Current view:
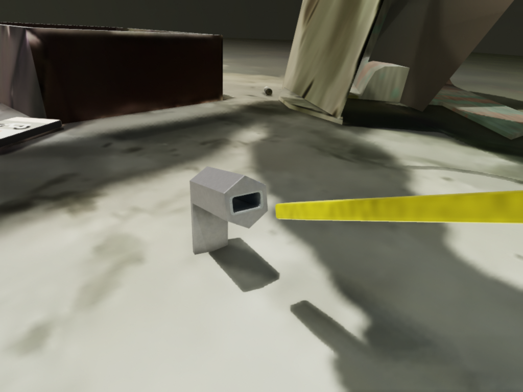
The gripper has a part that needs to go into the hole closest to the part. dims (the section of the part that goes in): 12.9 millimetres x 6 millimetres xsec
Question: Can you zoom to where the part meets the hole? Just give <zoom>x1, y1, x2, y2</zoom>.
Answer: <zoom>190, 130, 400, 340</zoom>
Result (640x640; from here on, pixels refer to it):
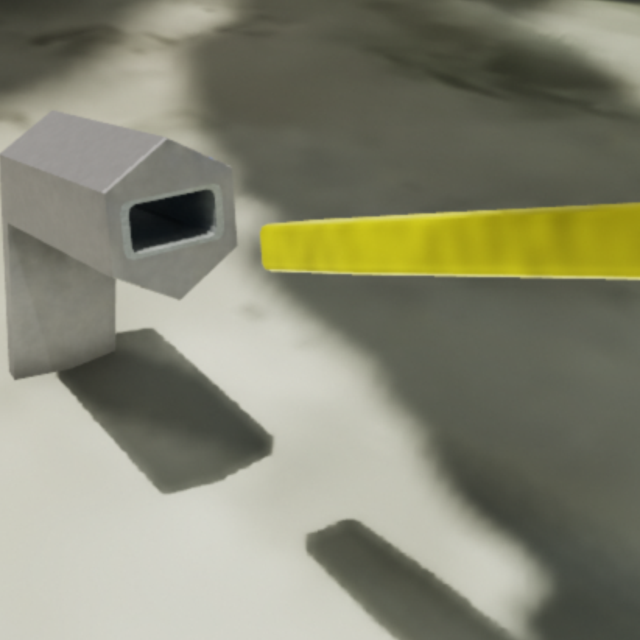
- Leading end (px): x=288, y=245
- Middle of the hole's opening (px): x=174, y=221
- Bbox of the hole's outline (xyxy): [127, 187, 217, 255]
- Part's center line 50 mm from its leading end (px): x=607, y=239
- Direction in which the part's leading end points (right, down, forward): [-0.50, 0.05, 0.86]
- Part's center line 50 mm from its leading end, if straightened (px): x=612, y=357
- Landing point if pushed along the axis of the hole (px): x=206, y=216
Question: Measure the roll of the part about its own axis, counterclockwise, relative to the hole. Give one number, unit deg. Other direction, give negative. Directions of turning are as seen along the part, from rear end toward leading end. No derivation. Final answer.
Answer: -7
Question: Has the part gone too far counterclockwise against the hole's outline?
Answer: No
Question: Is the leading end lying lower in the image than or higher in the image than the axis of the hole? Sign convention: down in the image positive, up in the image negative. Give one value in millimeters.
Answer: -2
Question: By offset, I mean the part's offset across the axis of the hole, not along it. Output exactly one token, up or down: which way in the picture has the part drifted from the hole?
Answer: up
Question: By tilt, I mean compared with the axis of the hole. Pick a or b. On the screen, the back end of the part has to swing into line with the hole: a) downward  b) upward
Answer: a
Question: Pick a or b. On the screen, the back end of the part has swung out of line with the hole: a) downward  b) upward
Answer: b
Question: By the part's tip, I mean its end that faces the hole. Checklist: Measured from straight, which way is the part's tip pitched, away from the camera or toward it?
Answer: The tip is pitched 5° away from the camera.
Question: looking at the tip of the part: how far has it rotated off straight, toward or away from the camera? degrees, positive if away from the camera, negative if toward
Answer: +5°
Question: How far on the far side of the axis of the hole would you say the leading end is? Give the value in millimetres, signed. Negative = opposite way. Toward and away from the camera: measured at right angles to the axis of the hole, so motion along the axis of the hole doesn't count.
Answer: 5
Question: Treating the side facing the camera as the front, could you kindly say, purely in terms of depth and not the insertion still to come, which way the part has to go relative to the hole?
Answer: Toward the front
